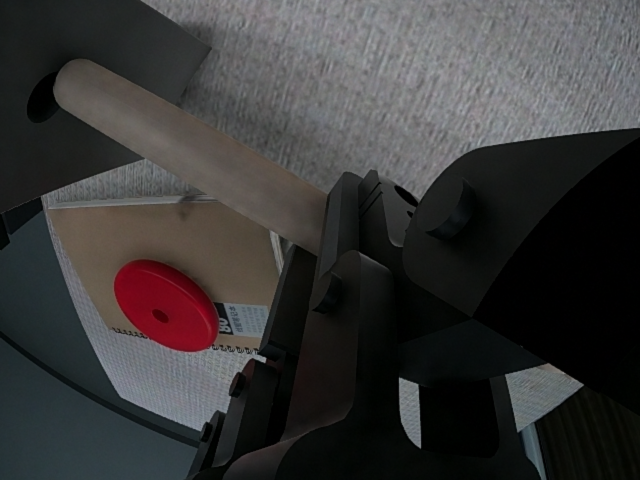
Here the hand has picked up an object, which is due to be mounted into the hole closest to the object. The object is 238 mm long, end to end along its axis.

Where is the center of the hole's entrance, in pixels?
(48, 97)
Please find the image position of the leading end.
(66, 78)
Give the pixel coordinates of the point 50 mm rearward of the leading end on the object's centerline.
(205, 153)
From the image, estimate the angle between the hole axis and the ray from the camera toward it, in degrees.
49°
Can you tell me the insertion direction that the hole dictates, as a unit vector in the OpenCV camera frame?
[-0.80, -0.55, -0.24]
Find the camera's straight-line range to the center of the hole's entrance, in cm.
10.4 cm
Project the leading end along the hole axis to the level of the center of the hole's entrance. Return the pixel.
(63, 76)
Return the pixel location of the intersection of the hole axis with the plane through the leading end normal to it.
(51, 100)
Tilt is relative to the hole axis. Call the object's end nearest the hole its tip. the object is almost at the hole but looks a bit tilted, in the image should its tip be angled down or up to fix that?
its tip should be angled up.
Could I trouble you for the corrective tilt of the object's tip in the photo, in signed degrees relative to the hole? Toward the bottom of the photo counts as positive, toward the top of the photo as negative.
-6°
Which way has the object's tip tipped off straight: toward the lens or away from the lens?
Away from the lens, by 2°.
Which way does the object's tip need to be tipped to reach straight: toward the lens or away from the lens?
Toward the lens, by 2°.
